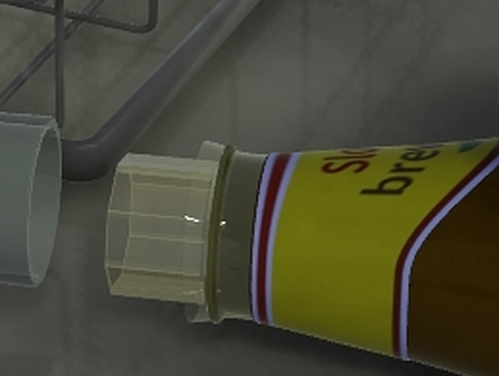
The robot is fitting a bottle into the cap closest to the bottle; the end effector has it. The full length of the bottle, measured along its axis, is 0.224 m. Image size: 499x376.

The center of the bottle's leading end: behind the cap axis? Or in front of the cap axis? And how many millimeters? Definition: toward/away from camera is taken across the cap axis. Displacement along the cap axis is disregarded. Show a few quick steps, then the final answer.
Leading end at x=118, y=223, cap at x=44, y=202
Gap along the axis ≈ 14.1 mm
Pushed straight in, it lands at x=44, y=216
Its miss has a component of 1.3 px away from the viewer
Scale that way ≈ 0.99 px/mm
Offset = 1.3 / 0.99 = 1.3 mm
Answer: Behind, 1.3 mm
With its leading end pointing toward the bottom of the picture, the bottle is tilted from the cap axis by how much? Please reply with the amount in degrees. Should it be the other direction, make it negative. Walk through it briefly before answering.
Leading end at x=118, y=223
50 mm back along its center line: x=389, y=249
If it were straight, that would be at x=389, y=250
The difference has a component of 1.1 px toward the top of the picture
At about 5.53 px/mm, that's 1.1 / 5.53 = 0.2 mm
Its tail end leans asin(0.2 / 50) = 0° that way
Answer: 0
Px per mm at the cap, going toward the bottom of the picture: 5.4
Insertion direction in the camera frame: [-0.97, -0.08, 0.21]
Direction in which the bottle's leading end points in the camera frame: [-0.97, -0.08, 0.23]
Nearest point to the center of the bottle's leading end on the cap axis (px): x=119, y=209
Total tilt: 1°
